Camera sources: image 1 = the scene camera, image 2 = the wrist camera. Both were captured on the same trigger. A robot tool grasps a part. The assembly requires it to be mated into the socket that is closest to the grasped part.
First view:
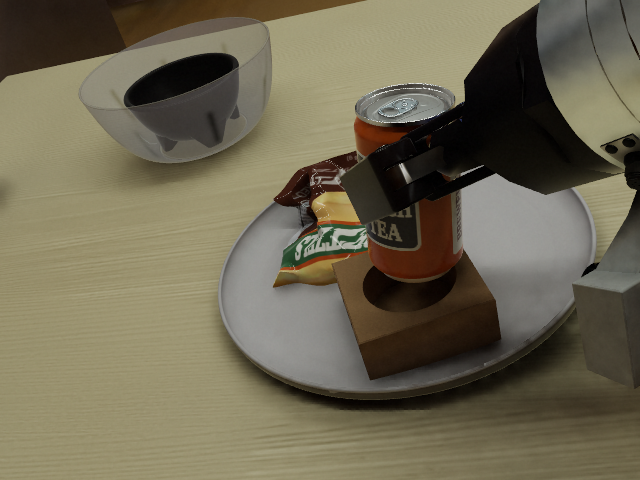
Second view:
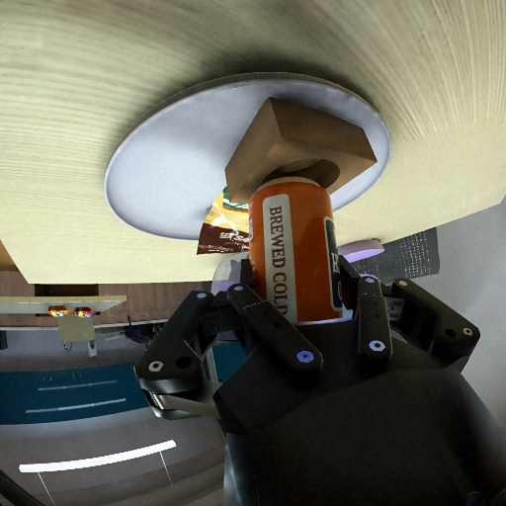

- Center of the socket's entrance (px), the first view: (408, 279)
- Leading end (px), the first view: (416, 261)
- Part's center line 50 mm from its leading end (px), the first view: (411, 190)
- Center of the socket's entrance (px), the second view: (301, 181)
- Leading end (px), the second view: (288, 192)
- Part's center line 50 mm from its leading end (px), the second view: (294, 262)
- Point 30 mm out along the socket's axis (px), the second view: (311, 220)
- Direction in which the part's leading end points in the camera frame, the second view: [-0.03, -0.97, 0.24]
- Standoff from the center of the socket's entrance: 6.2 mm
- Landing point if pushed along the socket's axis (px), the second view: (286, 185)
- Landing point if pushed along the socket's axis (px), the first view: (418, 268)

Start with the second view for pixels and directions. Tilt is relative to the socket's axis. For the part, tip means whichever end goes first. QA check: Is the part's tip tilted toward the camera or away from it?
The tip is tilted 3° away from the camera.

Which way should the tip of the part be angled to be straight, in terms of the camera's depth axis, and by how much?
Toward the camera, 3°

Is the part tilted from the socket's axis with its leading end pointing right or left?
Right

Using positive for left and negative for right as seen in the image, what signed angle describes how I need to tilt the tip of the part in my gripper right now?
7°
